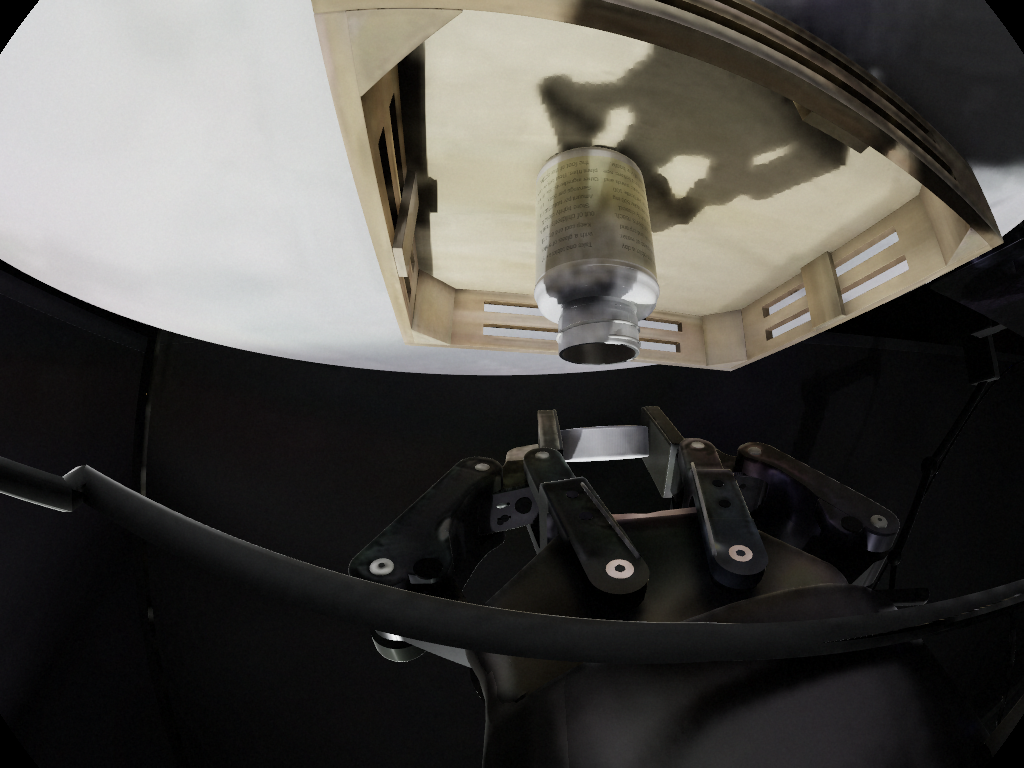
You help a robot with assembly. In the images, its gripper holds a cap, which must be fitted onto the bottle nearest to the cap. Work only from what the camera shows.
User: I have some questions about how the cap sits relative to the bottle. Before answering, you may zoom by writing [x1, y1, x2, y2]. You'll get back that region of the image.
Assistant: [520, 320, 690, 490]
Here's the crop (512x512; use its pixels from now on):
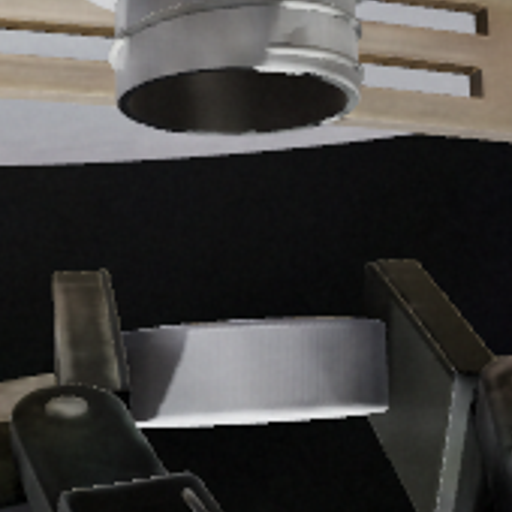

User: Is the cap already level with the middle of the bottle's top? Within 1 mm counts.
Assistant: No
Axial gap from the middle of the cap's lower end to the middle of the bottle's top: 32.8 mm
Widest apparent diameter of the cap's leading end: 296 px
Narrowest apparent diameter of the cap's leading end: 28 px
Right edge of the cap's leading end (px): (387, 325)
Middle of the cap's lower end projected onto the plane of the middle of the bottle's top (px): (237, 100)
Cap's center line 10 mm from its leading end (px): (243, 409)
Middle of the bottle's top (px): (238, 104)

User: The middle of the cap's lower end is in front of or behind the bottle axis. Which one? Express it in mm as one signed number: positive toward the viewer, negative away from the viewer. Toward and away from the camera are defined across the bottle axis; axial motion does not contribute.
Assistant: 2.1
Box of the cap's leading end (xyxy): [92, 317, 388, 349]
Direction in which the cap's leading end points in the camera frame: [-0.03, -0.98, 0.21]
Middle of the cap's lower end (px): (240, 335)
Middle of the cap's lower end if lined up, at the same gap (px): (241, 337)

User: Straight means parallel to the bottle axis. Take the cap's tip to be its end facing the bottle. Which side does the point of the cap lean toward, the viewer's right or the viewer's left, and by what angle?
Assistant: The viewer's left, 3°

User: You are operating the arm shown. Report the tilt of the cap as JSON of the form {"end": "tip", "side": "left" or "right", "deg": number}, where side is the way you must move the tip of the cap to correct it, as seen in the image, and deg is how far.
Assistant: {"end": "tip", "side": "right", "deg": 3}
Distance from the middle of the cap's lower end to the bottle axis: 2.1 mm
